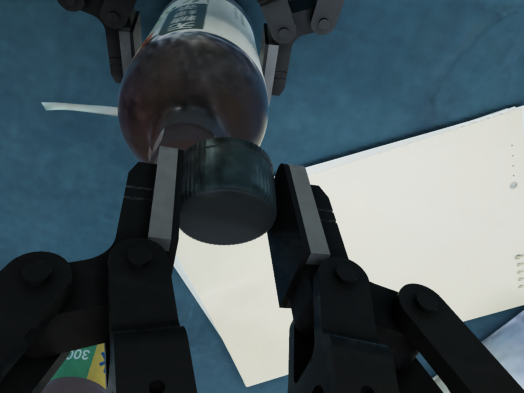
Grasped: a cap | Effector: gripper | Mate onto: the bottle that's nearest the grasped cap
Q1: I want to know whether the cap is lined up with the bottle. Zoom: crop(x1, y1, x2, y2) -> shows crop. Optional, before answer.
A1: crop(90, 30, 370, 310)
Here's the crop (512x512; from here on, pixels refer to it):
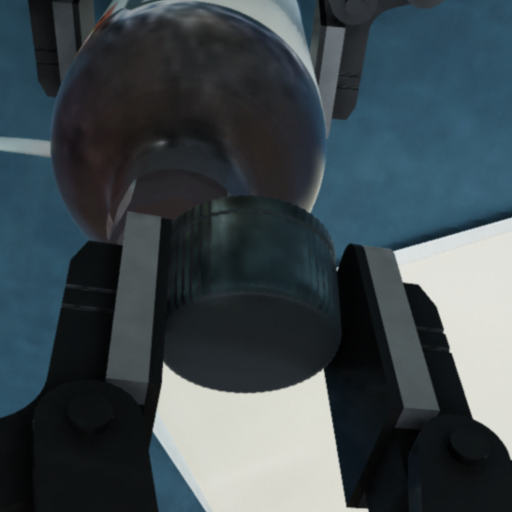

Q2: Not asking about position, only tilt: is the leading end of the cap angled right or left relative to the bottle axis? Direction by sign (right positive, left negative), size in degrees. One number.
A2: -3

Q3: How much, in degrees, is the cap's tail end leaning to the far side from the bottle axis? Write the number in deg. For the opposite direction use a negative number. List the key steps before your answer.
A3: If it were straight, the cap would be seen about 28° from end-on
It's seen about 49° from end-on
Its tail end leans 49 - 28 = 21° to the far side, so its leading end points to the near side
=> 21

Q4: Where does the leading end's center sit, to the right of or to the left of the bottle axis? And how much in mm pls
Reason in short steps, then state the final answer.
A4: Leading end at (247, 256), bottle at (173, 249)
Gap along the axis ≈ 15.6 mm
Pushed straight on, it lands at (247, 216)
Its miss has a component of 70.4 px right
Scale that way ≈ 5.41 px/mm
Offset = 70.4 / 5.41 = 13.0 mm
=> right, 13.0 mm

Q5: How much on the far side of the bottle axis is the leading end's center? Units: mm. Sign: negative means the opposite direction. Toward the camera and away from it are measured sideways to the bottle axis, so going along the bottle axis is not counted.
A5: -8.4
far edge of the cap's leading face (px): (237, 309)
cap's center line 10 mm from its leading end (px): (247, 303)
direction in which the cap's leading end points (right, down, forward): [-0.06, -0.79, 0.61]
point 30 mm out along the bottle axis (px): (158, 337)
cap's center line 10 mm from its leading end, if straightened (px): (246, 285)
